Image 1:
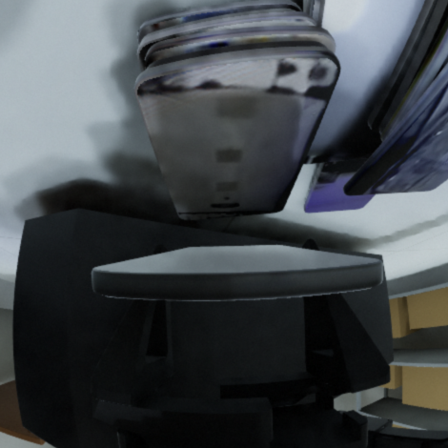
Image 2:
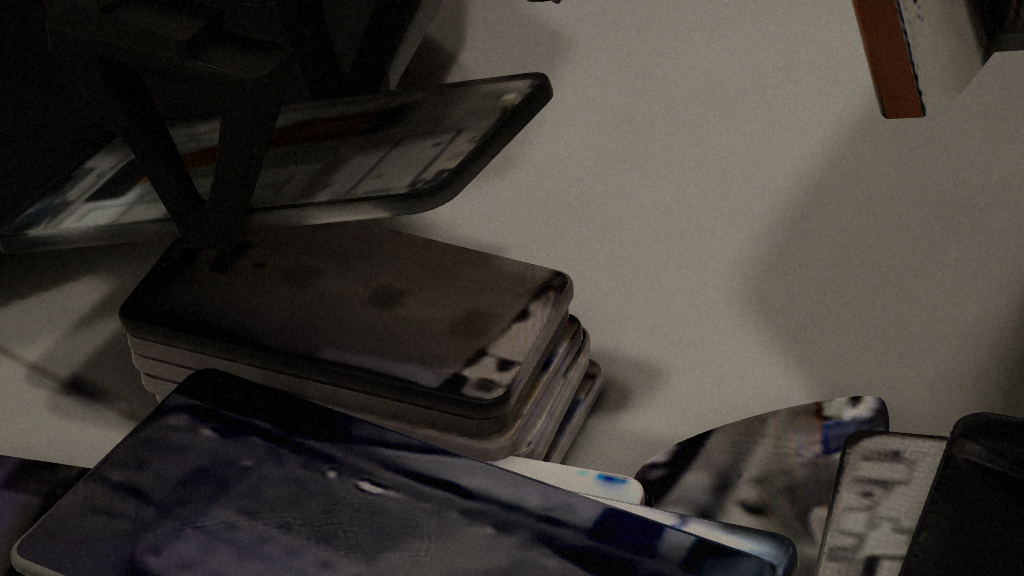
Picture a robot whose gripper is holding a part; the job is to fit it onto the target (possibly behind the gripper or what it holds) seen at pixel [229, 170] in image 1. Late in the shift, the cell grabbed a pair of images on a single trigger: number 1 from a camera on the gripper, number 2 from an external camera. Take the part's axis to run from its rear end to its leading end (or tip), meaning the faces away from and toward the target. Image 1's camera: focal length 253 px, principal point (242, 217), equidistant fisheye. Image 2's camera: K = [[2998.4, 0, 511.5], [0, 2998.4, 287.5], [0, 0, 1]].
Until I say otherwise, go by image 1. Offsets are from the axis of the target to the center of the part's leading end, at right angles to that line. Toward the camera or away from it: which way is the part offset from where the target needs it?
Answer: Away
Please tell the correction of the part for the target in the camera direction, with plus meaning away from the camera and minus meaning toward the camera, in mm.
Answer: -21 mm
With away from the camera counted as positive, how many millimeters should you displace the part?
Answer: -21 mm
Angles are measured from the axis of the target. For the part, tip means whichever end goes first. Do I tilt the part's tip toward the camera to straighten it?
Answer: No.
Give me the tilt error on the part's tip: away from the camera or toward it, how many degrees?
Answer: Toward the camera, 17°
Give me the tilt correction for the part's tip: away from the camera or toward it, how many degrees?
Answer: Away from the camera, 17°
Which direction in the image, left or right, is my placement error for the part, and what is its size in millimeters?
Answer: Right, 1 mm
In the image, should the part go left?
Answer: Yes
